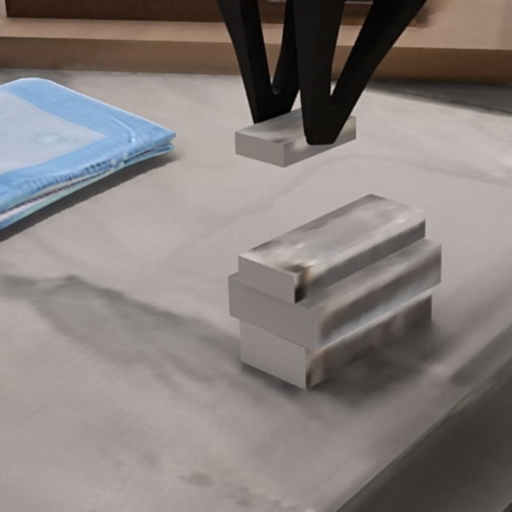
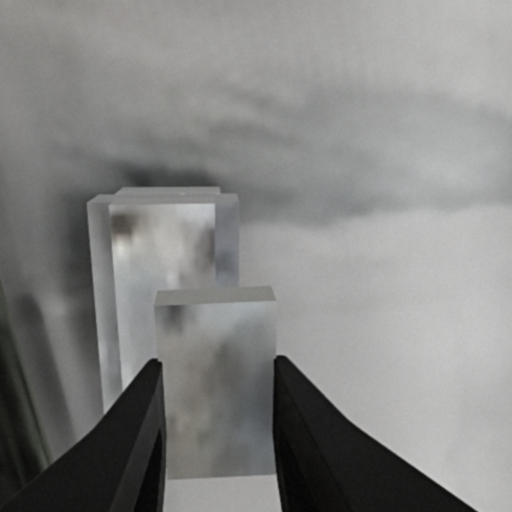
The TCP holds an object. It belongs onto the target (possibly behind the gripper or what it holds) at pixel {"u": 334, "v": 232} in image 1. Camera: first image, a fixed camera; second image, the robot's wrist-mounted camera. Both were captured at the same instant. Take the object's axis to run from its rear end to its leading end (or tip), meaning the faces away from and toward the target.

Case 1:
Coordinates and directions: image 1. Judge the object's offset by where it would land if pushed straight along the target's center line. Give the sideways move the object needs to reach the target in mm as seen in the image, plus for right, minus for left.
+14.2 mm
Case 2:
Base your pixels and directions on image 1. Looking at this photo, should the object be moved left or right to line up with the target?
It should be moved right.
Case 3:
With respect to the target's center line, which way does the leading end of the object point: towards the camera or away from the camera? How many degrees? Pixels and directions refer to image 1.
Towards, 2°
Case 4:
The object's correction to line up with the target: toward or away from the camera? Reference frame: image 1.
Toward
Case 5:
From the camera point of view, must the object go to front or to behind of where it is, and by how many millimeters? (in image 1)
To front, 5.8 mm
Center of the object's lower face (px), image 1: [296, 146]
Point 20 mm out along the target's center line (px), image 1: [333, 185]
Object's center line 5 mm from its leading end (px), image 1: [296, 134]
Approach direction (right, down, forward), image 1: [0.04, 0.90, 0.43]
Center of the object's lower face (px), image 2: [217, 374]
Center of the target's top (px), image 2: [167, 337]
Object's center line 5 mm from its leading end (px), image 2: [218, 386]
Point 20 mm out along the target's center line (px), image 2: [161, 368]
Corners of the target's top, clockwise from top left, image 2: [107, 204], [215, 202], [218, 451], [126, 452]
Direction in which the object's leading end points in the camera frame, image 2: [-0.03, -0.33, 0.94]
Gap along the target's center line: 34.2 mm
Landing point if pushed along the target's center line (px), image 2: [216, 320]
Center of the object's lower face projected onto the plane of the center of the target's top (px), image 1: [298, 227]
